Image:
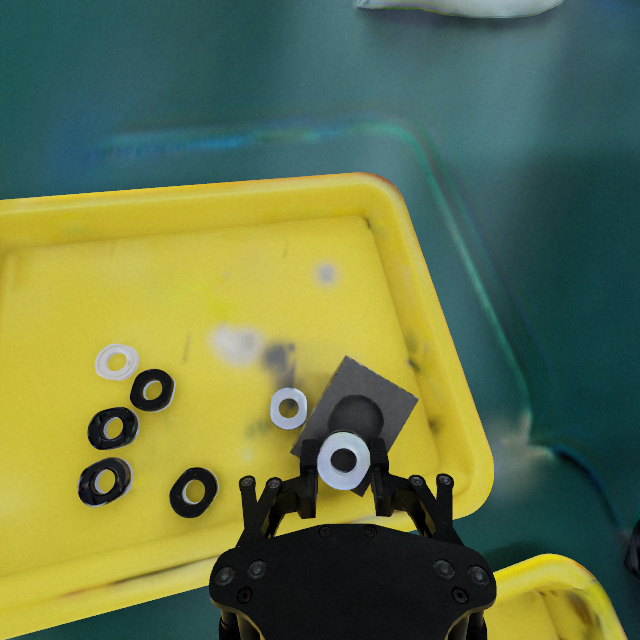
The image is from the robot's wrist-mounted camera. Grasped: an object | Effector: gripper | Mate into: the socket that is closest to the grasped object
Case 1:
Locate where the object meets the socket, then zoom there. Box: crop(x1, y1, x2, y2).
crop(250, 360, 440, 550)
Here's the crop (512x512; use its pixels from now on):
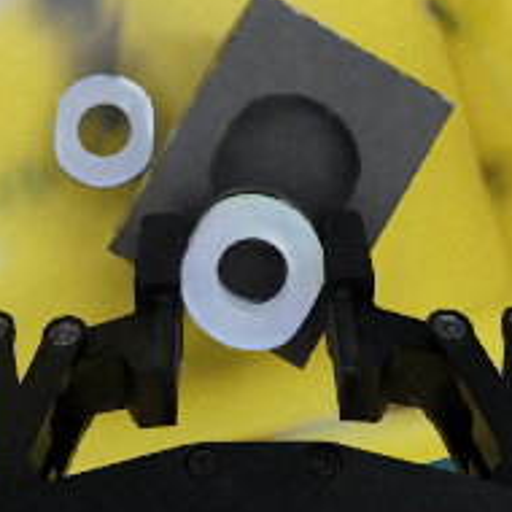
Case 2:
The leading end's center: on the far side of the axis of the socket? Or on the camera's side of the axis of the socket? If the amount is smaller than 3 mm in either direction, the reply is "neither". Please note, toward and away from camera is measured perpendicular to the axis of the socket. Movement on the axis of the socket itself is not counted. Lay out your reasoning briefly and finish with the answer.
Leading end at (250, 256), socket at (284, 171)
Gap along the axis ≈ 4.1 mm
Pushed straight in, it lands at (250, 249)
Its miss has a component of 75.0 px away from the camera
Scale that way ≈ 5.15 px/mm
Offset = 75.0 / 5.15 = 14.6 mm
Final answer: far side
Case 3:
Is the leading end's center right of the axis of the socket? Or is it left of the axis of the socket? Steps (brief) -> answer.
Leading end at (250, 256), socket at (284, 171)
Gap along the axis ≈ 4.1 mm
Pushed straight in, it lands at (250, 249)
Its miss has a component of 42.2 px left
Scale that way ≈ 5.06 px/mm
Offset = 42.2 / 5.06 = 8.3 mm
Final answer: left
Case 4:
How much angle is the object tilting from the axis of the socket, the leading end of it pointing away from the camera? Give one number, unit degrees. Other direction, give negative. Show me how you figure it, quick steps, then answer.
If it were straight, the object would be seen about 18° from end-on
It's seen about 19° from end-on
Its rear end leans 19 - 18 = 1° away from the camera, so its leading end points towards the camera
Final answer: -1
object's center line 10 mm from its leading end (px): (252, 275)
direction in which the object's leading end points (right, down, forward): [0.04, 0.05, 1.00]
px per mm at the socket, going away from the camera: 5.1
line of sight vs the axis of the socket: 14°
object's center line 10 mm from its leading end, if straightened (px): (251, 275)
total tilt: 1°
